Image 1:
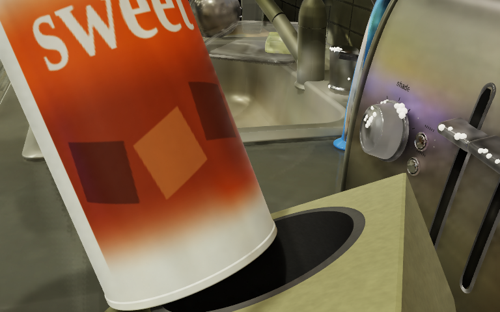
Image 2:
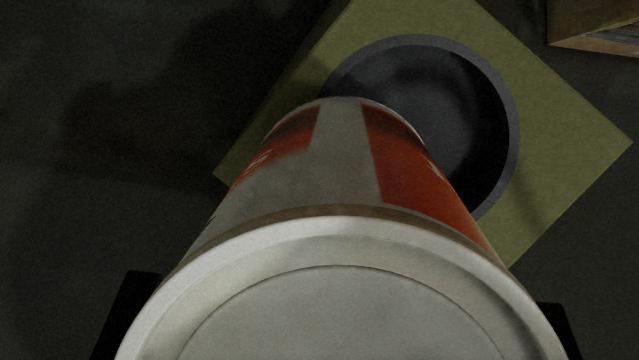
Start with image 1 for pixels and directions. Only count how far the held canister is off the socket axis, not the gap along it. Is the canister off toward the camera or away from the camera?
away from the camera
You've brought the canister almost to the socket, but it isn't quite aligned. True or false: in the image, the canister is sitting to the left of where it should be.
True
